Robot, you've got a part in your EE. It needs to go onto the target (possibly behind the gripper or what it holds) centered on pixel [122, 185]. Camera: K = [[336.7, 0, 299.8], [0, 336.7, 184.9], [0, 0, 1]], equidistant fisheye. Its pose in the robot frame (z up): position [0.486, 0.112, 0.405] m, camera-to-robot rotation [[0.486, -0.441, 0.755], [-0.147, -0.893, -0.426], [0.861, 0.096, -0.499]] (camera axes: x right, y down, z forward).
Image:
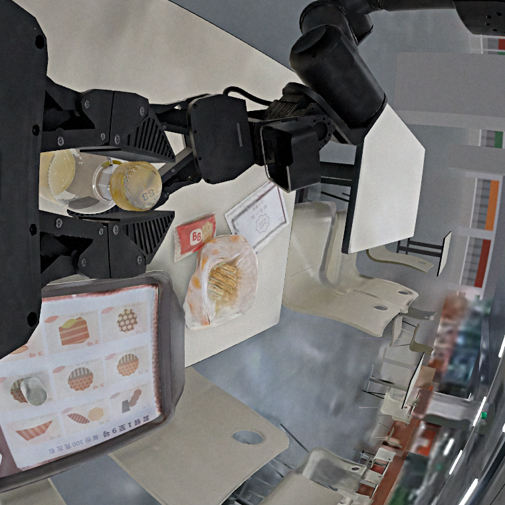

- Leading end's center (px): (129, 185)
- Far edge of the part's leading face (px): (148, 189)
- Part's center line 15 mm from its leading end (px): (142, 186)
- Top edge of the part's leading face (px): (132, 162)
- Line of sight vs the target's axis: 30.1°
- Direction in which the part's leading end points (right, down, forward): [-0.88, -0.01, 0.48]
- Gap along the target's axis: 13.6 mm
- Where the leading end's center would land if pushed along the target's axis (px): (119, 183)

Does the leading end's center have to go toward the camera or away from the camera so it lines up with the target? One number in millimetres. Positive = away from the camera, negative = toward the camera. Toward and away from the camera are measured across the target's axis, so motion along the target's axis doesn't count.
2.4

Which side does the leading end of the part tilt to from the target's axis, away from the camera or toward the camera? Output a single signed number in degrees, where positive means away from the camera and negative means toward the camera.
-0.6

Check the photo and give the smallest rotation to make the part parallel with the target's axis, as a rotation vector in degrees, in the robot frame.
[4, -3, 0]

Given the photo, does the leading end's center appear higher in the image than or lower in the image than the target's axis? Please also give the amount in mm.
Higher, 0.4 mm

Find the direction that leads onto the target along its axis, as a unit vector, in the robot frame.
[0.00, 0.00, -1.00]

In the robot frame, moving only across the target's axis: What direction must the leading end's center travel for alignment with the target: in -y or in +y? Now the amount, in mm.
-y, 1.7 mm

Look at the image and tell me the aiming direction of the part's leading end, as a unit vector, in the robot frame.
[-0.06, -0.06, -1.00]
